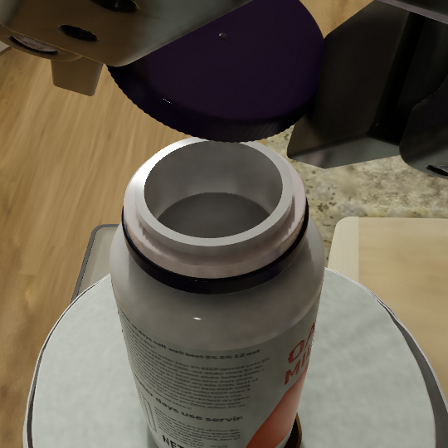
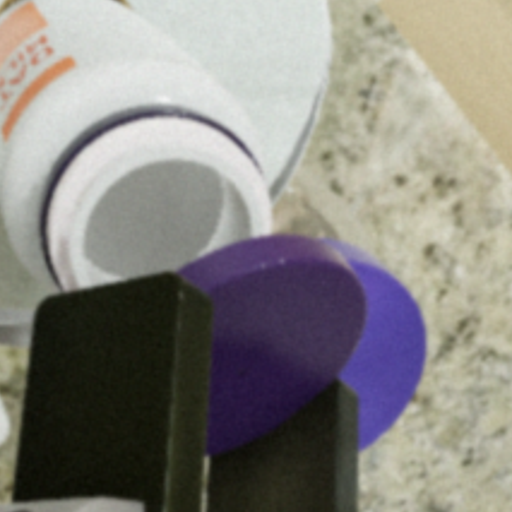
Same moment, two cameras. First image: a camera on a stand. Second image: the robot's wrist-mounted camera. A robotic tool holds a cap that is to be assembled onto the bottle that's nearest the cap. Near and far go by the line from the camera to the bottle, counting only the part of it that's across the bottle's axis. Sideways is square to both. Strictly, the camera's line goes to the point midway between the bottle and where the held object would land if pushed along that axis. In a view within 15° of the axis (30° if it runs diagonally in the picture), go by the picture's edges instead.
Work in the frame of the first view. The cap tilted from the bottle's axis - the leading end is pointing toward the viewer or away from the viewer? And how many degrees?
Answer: 8 degrees away
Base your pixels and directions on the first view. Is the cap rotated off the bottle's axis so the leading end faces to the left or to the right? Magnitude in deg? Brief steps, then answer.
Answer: Leading end at (209,53)
10 mm back along its center line: (230,7)
If it were straight, that would be at (207,0)
The difference has a component of 22.9 px to the right
At about 6.53 px/mm, that's 22.9 / 6.53 = 3.5 mm
Its tail end leans asin(3.5 / 10) = 20° that way, so its leading end points to the left
=> 20 degrees left
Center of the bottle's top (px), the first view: (211,185)
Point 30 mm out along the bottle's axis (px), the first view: (208,66)
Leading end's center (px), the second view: (227,342)
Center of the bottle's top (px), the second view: (169,243)
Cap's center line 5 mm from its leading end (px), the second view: (244,369)
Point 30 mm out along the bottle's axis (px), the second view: (221,332)
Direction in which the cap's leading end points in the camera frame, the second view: [-0.43, -0.71, 0.56]
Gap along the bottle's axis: 32.7 mm
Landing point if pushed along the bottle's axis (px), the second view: (169,244)
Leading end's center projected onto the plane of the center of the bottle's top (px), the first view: (212,186)
